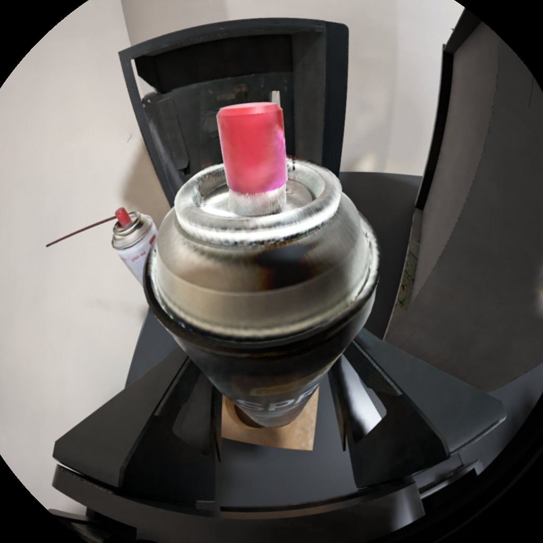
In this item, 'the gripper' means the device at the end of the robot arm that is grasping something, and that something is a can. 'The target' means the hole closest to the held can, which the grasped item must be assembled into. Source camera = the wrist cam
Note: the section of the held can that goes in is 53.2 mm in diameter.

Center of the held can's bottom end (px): (274,396)
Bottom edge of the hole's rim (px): (252,429)
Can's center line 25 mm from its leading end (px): (273,390)
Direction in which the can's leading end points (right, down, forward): [0.02, 0.68, 0.73]

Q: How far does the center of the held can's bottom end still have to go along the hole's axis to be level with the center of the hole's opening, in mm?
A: Unclear when looking along the axis: about 11 to 34 mm. A side view would settle it.
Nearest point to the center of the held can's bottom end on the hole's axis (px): (247,397)
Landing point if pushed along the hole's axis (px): (276,400)
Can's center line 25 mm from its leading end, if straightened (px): (270,392)

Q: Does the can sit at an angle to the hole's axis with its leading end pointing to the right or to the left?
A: Left

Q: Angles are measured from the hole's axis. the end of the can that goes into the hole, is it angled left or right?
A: left

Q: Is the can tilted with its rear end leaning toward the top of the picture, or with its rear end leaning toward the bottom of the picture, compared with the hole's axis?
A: Up

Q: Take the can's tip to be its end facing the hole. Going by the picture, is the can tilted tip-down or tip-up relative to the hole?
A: tip-down
